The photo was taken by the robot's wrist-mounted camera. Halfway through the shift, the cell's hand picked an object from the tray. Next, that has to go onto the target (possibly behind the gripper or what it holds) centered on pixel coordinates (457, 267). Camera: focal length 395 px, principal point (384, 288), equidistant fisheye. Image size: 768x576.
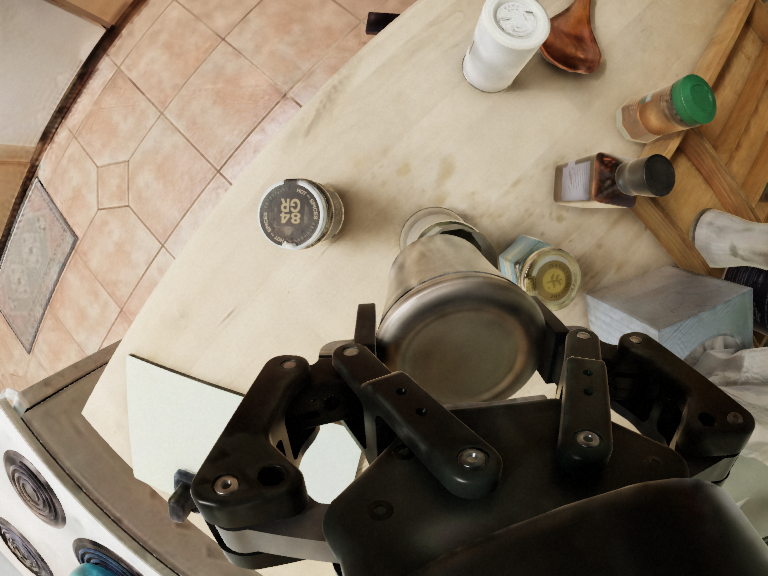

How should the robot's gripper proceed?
Swing the object's tail end 5° left and 18° up in the image, pivoting on its leading end. Move the object 10.8 mm right and 4.7 mm up in the image. Then push it straight on.
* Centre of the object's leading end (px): (438, 279)
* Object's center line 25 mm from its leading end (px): (447, 307)
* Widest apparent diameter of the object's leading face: 100 px
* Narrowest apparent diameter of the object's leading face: 86 px
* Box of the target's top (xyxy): [416, 225, 498, 308]
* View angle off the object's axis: 30°
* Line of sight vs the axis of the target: 11°
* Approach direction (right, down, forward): [0.06, -0.19, 0.98]
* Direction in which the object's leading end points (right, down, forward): [-0.04, -0.49, 0.87]
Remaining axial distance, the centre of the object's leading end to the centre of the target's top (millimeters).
Can't tell exactly when looking along the axis: about 8 to 29 mm. A side view would help.
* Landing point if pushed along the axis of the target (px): (436, 276)
